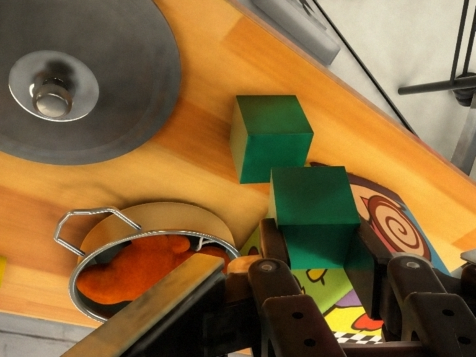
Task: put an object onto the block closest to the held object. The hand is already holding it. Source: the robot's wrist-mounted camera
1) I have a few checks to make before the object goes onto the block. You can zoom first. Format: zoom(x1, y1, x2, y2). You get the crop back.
zoom(220, 100, 380, 260)
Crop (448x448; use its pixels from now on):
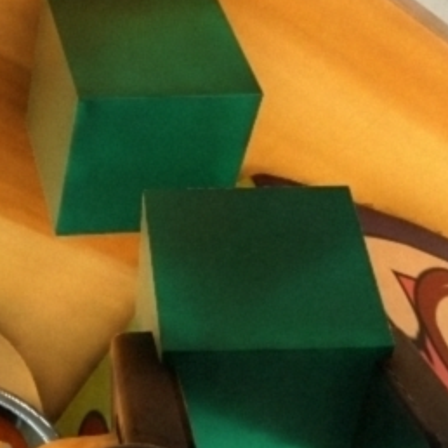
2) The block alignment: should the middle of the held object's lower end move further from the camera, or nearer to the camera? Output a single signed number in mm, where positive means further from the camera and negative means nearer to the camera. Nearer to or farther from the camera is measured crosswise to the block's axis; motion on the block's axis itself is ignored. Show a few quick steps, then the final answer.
Leading end at [236, 255], block at [156, 168]
Gap along the axis ≈ 18.3 mm
Pushed straight on, it lands at [203, 173]
Its miss has a component of 21.4 px further from the camera
Scale that way ≈ 4.37 px/mm
Offset = 21.4 / 4.37 = 4.9 mm
Final answer: -4.9
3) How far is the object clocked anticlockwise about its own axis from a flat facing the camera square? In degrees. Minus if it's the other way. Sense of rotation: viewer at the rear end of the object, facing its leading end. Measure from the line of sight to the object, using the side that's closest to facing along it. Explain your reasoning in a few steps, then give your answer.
Across its leading end, its midline runs from [138, 257] to [334, 252]
Square to the camera, that would run from [139, 271] to [335, 237]
So it's rolled about 13° clockwise
Final answer: -13
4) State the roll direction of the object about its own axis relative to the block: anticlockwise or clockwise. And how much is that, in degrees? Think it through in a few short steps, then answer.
Across its leading end, its midline runs from [138, 257] to [334, 252]
Matched to the block, that would run from [139, 248] to [331, 261]
So it's rolled about 7° anticlockwise
Final answer: anticlockwise, 7°
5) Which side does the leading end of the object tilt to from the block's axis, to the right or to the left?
right
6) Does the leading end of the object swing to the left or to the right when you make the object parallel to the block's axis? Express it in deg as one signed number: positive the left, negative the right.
9
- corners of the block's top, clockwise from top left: [78, 97], [266, 93], [224, 230], [54, 238]
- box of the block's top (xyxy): [54, 93, 266, 238]
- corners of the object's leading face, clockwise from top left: [143, 188], [350, 183], [319, 314], [134, 319]
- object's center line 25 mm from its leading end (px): [261, 390]
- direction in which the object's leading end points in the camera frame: [-0.03, -0.72, 0.70]
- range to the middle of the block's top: 19.3 cm
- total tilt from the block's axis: 9°
